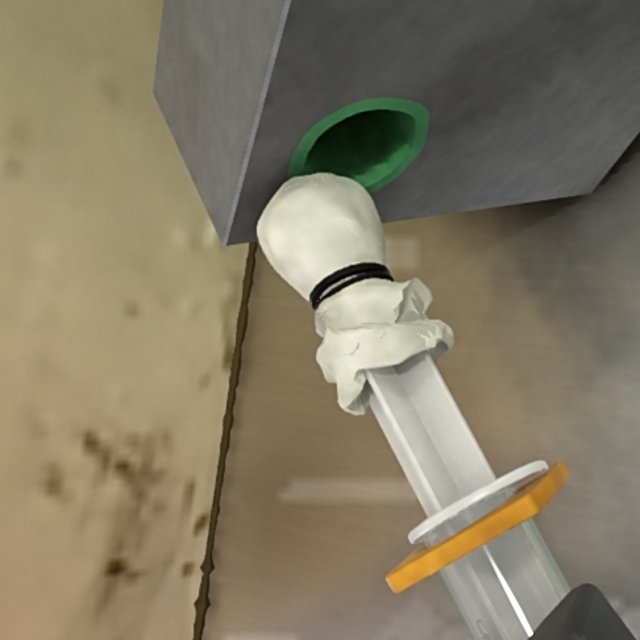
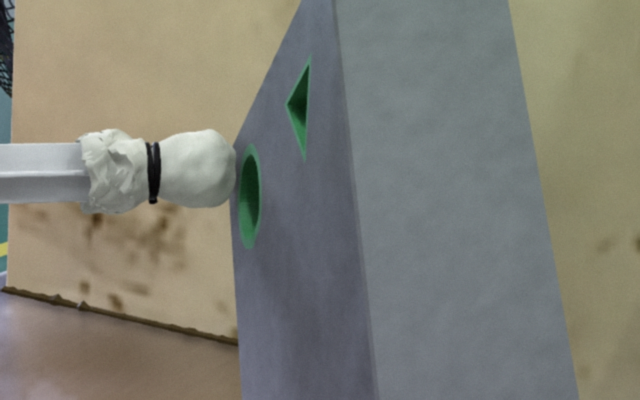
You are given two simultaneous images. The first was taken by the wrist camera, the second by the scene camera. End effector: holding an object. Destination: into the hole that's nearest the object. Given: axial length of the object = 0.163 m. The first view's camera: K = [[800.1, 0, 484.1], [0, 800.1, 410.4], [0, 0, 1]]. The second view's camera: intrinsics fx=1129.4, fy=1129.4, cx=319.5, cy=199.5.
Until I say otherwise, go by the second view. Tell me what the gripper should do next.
Swing the object's tail end 3 deg toward the top of the picture, pivoting on its leading end. Move the object 6.6 mm toward the bottom of the picture and 9.8 mm to the near side. Then slide it straight in.
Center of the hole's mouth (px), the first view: (361, 152)
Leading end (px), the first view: (301, 190)
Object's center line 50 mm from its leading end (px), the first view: (440, 452)
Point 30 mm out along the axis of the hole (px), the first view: (439, 300)
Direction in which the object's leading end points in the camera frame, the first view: [-0.47, -0.86, 0.19]
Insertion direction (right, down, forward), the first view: [-0.45, -0.86, 0.24]
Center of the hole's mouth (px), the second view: (249, 197)
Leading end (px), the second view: (234, 169)
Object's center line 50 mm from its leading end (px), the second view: (21, 174)
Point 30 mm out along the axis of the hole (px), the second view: (120, 194)
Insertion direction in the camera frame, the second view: [0.96, 0.02, 0.28]
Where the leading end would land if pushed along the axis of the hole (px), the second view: (241, 170)
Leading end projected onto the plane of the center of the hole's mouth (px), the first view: (298, 183)
